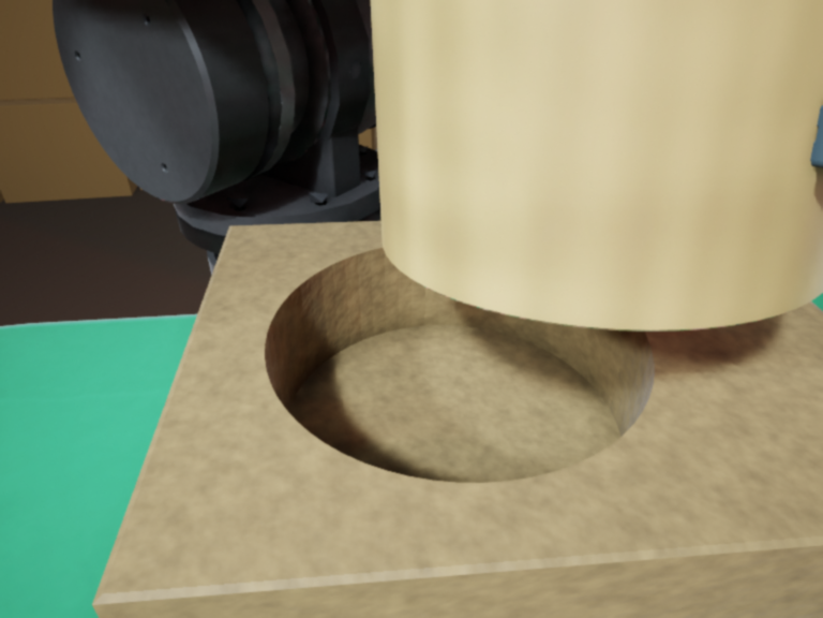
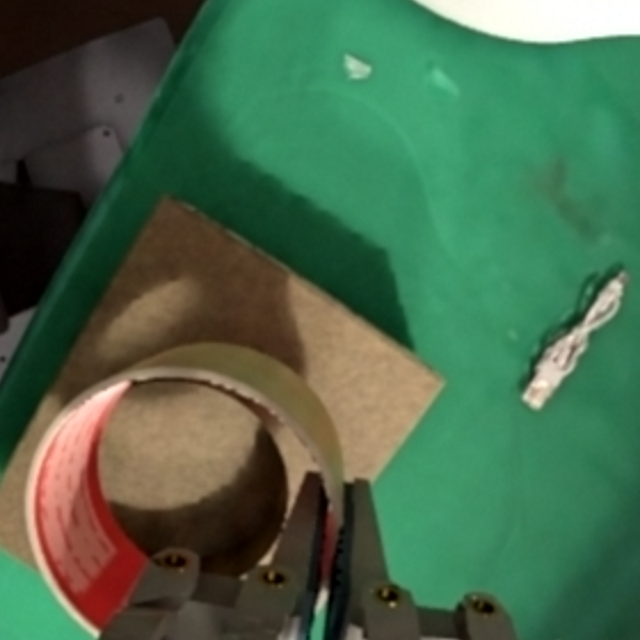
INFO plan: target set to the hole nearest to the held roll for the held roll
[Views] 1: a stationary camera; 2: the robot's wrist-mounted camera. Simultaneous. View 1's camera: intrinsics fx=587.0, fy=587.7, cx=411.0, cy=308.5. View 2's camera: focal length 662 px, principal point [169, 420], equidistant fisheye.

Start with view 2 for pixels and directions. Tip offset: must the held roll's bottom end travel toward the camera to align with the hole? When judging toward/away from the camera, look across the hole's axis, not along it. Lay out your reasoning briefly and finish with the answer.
View 2: leading end at [213, 472], hole at [171, 495]
View 1: leading end at [587, 236], hole at [456, 330]
Let g be the gap along the axis, d the offset away from view 2's camera, and s the offset to the right in view 2
s ≈ 12.0 mm
In view 2 it looks -10.2 mm out along the axis: 0.41 g + 0.91 d - 0.06 s = -10.2
In view 1 it looks 20.2 mm out along the axis: 0.8 g - 0.31 d - 0.51 s = 20.2
Solving: g = 24.6 mm, d = -21.5 mm
So: no
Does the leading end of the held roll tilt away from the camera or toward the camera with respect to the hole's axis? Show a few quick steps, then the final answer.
Leading end at [213, 472]
30 mm back along its center line: [192, 505]
If it were straight, that would be at [207, 513]
The difference has a component of 4.0 px toward the camera
At about 3.36 px/mm, that's 4.0 / 3.36 = 1.2 mm
Its rear end leans asin(1.2 / 30) = 2° that way, so its leading end points away from the camera
So: away
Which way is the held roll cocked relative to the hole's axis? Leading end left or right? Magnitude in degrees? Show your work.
Leading end at [213, 472]
30 mm back along its center line: [192, 505]
If it were straight, that would be at [207, 513]
The difference has a component of 16.9 px left
At about 3.71 px/mm, that's 16.9 / 3.71 = 4.6 mm
Its rear end leans asin(4.6 / 30) = 9° that way, so its leading end points right
So: right, 9°
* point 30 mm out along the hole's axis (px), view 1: [464, 205]
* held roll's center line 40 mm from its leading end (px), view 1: [612, 8]
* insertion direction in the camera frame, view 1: [-0.01, 0.82, 0.57]
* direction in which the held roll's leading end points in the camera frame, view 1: [0.02, 0.90, 0.44]
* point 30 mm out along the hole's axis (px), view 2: [161, 533]
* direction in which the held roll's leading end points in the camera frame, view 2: [0.25, -0.22, 0.94]
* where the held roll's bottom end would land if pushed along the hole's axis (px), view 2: [217, 447]
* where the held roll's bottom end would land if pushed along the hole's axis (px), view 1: [567, 334]
